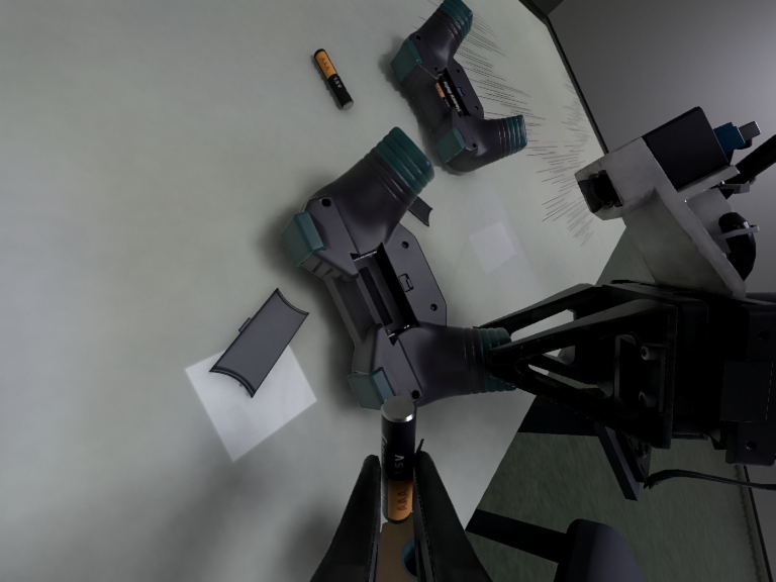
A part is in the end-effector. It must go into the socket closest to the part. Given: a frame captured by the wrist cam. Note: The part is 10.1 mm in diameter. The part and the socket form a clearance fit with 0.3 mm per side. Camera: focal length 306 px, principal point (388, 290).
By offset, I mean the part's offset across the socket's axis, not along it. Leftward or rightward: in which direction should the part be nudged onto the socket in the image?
Rightward
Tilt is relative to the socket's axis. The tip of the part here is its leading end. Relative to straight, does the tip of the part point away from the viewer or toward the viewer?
toward
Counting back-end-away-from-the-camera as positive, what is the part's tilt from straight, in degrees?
2 degrees
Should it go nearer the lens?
Yes
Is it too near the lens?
No
